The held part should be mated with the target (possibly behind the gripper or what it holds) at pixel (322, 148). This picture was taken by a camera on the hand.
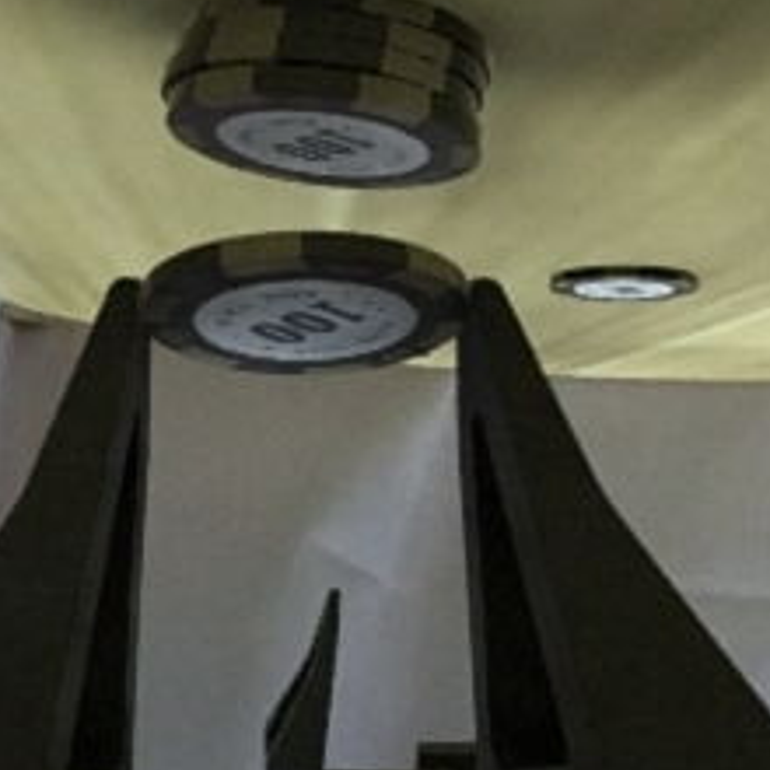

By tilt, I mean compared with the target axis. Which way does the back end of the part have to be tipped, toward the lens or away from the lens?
Away from the lens

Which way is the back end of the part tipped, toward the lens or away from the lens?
Toward the lens

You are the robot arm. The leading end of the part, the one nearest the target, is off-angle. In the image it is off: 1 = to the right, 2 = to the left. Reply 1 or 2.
2

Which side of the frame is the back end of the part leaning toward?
Right
